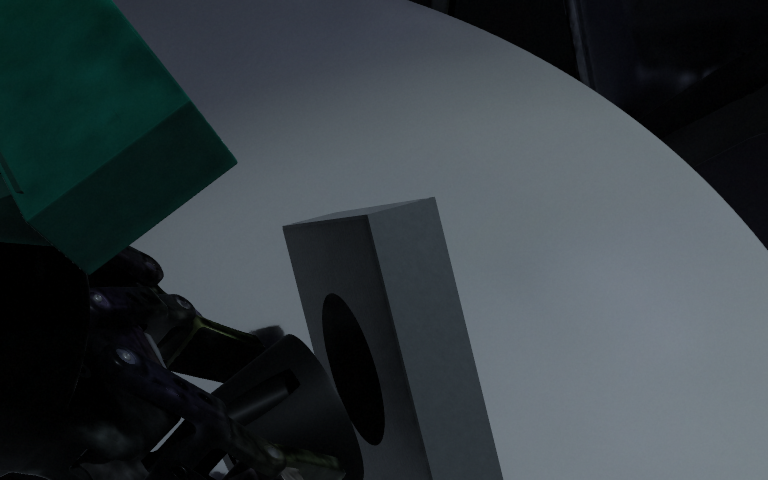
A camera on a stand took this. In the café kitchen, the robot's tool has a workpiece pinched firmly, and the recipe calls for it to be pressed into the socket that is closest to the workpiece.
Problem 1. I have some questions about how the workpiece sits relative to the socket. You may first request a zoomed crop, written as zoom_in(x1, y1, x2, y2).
zoom_in(230, 170, 540, 480)
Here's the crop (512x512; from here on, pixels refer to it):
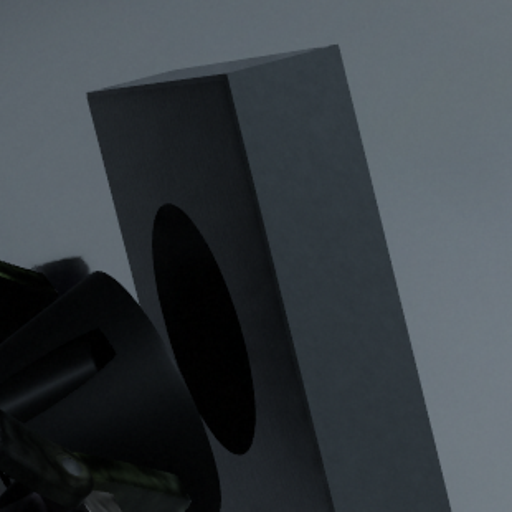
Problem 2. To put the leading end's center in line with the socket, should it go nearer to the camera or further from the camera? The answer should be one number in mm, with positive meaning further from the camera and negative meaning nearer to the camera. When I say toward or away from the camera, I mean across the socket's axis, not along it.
22.3
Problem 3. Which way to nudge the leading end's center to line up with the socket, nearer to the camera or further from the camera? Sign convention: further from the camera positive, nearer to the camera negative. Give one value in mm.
22.3
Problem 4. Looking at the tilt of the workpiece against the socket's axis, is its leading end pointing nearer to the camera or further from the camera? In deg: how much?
Further, 1 degree
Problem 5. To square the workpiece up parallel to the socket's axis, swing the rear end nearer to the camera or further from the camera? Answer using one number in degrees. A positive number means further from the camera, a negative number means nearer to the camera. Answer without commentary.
1
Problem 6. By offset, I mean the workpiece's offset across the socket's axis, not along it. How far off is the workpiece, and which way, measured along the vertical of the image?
11.4 mm toward the bottom
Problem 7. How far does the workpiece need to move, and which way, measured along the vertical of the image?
11.4 mm toward the top
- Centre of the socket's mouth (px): (200,328)
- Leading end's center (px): (150,395)
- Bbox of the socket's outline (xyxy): [152, 203, 255, 454]
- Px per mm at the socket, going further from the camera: 1.1
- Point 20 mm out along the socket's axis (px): (125,352)
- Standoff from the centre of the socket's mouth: 22.5 mm
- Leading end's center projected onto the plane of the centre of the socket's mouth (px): (239,366)
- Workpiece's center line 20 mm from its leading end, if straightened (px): (68,422)
